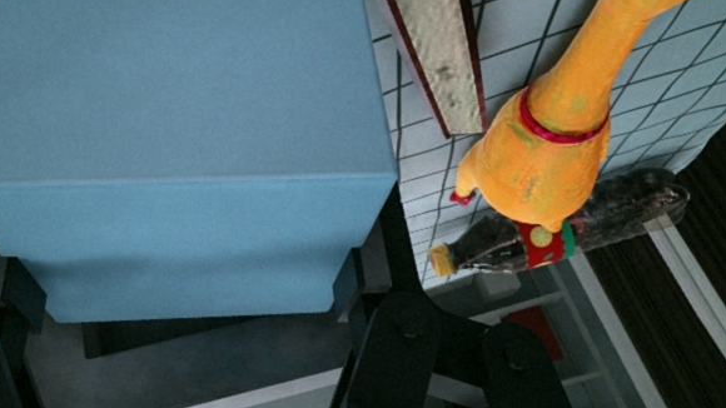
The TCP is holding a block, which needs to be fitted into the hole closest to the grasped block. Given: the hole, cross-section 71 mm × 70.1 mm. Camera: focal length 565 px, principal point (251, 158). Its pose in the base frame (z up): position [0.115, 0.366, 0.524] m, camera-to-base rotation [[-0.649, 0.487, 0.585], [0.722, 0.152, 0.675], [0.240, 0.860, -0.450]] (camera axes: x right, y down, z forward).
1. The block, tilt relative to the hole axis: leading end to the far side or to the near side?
near side

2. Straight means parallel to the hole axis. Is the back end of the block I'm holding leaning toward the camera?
No.

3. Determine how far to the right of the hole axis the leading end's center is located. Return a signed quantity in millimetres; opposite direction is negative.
+0.4

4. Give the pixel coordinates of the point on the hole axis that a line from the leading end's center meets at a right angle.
(194, 204)

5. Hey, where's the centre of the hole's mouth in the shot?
(194, 210)

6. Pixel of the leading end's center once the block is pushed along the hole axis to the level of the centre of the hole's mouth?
(195, 207)

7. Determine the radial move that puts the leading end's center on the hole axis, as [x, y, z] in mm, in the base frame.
[0.3, -0.4, 0.9]

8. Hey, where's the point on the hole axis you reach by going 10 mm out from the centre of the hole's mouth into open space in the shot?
(193, 196)

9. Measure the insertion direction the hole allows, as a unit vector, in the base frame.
[0.78, 0.62, 0.00]

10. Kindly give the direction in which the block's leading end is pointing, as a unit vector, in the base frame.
[0.79, 0.61, 0.07]

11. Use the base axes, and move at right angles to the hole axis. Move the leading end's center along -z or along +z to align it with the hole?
+z

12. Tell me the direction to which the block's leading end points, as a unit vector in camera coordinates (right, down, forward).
[-0.05, 0.54, 0.84]

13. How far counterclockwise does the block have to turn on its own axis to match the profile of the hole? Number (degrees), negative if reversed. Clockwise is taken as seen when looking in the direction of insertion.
+11

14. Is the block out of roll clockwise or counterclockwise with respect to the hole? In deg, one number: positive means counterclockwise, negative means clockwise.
-11

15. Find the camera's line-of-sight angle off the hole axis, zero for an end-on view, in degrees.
23

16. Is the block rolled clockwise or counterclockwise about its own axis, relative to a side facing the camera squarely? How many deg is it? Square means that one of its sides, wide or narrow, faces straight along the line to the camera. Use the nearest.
4° clockwise

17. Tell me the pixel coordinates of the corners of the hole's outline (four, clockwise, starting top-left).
(61, 131), (279, 94), (344, 298), (85, 360)

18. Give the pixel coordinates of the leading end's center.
(195, 201)
